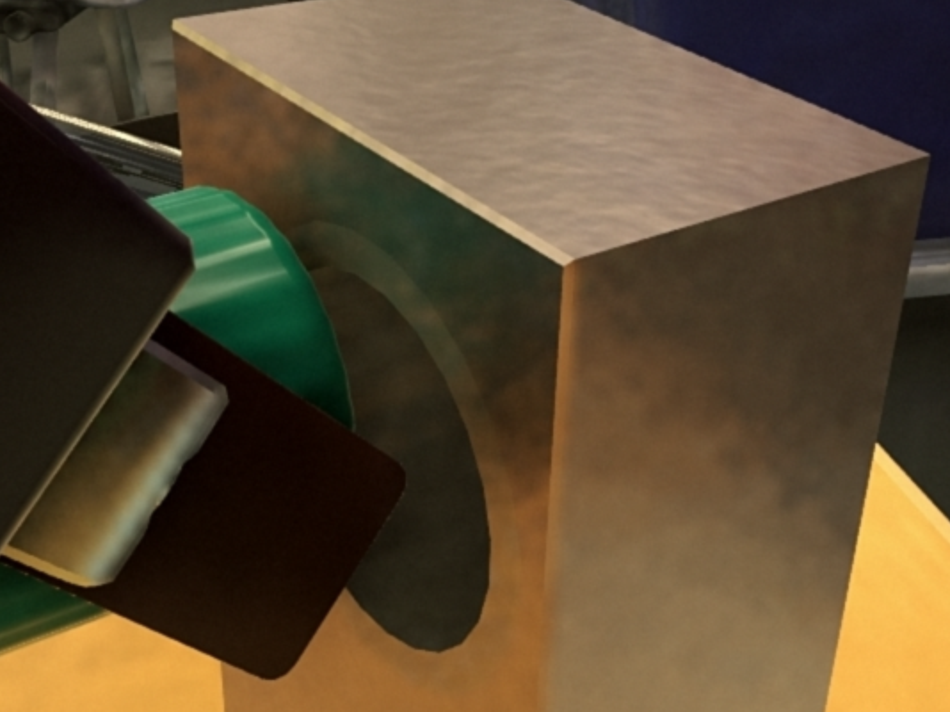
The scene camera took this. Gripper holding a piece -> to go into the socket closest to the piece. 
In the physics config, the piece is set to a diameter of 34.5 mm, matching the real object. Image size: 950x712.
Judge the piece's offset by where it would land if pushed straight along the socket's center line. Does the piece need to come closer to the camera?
Yes.
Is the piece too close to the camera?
No.
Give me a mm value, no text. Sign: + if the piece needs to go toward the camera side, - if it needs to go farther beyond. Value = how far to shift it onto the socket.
8
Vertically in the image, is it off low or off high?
High
